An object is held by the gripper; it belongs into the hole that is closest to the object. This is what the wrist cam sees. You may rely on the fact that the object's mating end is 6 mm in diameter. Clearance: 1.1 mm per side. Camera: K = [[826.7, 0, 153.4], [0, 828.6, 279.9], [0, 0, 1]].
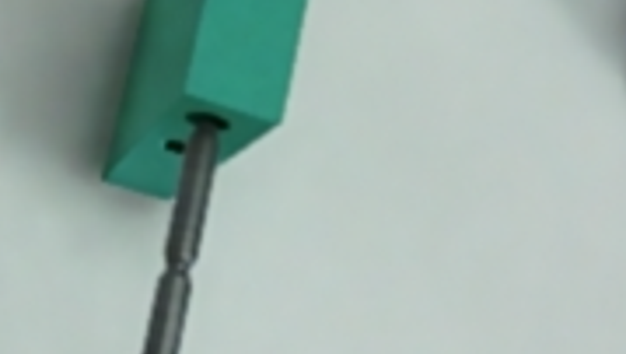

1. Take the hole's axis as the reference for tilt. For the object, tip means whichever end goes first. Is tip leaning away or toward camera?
away
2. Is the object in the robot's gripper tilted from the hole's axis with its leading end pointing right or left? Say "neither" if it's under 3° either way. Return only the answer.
neither
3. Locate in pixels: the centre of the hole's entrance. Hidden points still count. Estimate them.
[207, 121]
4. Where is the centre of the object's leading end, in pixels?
[207, 125]
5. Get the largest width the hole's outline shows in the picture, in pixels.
46
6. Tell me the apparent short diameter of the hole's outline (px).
16
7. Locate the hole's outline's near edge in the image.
[209, 113]
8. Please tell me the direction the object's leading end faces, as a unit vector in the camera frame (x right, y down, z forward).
[0.20, -0.94, 0.28]
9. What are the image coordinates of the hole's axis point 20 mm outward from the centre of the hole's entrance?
[183, 229]
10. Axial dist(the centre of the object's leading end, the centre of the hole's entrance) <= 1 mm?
yes
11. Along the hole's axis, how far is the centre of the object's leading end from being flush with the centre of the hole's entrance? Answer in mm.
1 mm
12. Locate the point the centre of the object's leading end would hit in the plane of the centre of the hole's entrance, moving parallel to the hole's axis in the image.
[208, 120]
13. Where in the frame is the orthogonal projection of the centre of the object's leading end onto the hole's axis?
[206, 126]
